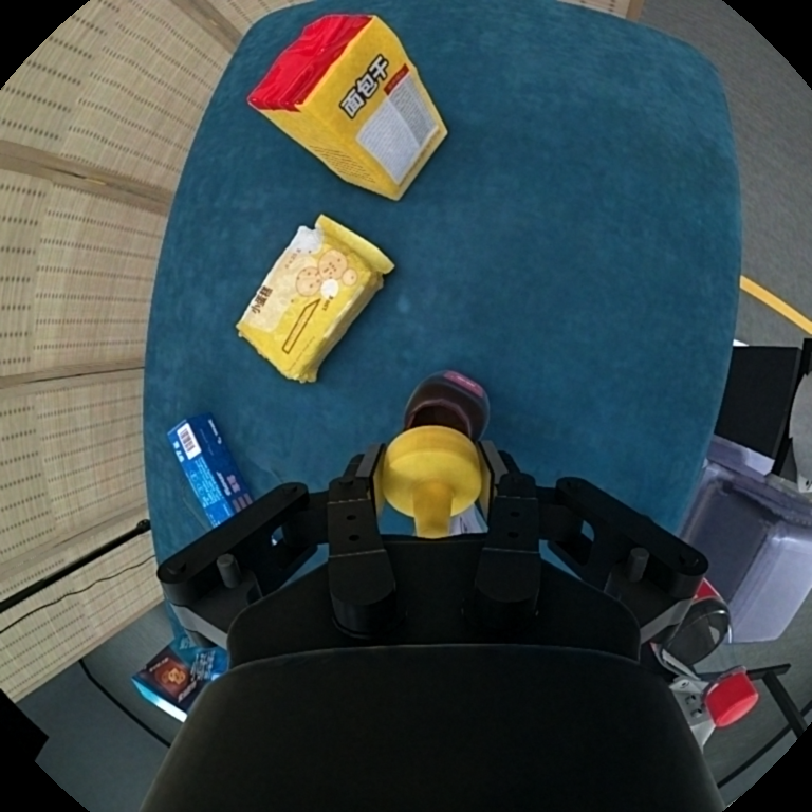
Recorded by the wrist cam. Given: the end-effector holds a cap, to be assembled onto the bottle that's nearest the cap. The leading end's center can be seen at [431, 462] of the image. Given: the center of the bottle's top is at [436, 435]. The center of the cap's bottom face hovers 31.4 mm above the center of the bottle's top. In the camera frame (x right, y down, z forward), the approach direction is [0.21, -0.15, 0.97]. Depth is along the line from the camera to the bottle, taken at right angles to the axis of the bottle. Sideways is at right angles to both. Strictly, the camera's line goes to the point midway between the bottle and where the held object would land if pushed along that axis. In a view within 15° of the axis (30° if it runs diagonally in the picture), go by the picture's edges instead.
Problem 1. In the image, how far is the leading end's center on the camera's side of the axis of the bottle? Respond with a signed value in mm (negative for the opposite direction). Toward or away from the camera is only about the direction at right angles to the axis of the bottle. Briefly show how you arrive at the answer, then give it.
Leading end at [431, 462], bottle at [436, 435]
Gap along the axis ≈ 31.4 mm
Pushed straight on, it lands at [439, 444]
Its miss has a component of 6.3 px away from the camera
Scale that way ≈ 1.85 px/mm
Offset = 6.3 / 1.85 = 3.4 mm
So: -3.4
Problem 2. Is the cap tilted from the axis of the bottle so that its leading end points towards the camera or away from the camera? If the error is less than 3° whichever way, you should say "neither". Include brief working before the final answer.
Leading end at [431, 462]
30 mm back along its center line: [432, 516]
If it were straight, that would be at [419, 488]
The difference has a component of 23.2 px away from the camera
At about 2.45 px/mm, that's 23.2 / 2.45 = 9.5 mm
Its back end leans asin(9.5 / 30) = 18° that way, so its leading end points towards the camera
So: towards
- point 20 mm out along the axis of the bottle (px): [430, 445]
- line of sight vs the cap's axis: 42°
